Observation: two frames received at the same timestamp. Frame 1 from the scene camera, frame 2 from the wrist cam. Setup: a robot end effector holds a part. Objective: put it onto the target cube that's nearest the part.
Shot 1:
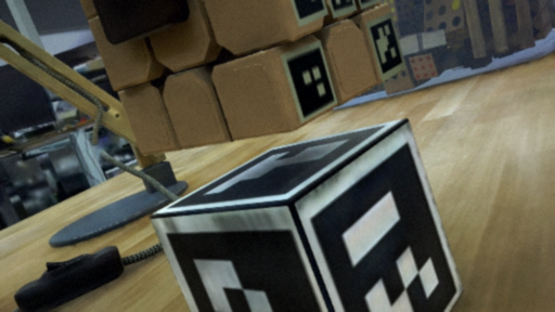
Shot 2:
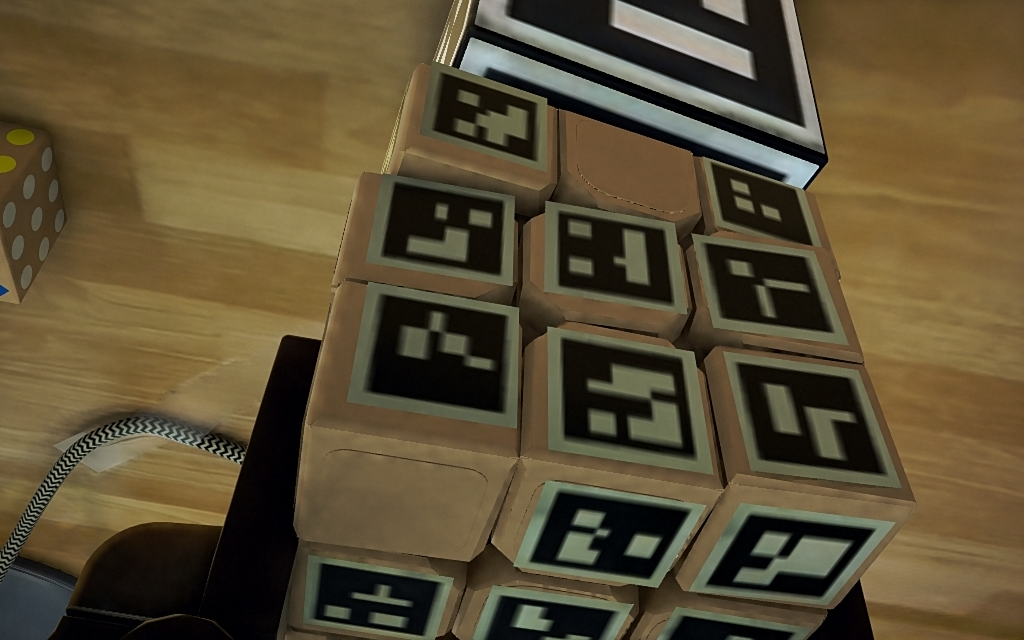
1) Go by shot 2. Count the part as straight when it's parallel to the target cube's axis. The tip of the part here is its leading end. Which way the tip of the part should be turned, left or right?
It should be turned to the right.
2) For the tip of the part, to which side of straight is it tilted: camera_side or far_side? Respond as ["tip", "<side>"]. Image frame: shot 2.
["tip", "far_side"]
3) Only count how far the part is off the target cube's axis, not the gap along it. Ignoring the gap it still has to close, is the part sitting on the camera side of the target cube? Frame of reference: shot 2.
Yes
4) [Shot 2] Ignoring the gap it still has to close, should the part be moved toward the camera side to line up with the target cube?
No
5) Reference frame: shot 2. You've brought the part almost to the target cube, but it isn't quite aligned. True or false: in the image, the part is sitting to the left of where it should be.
True
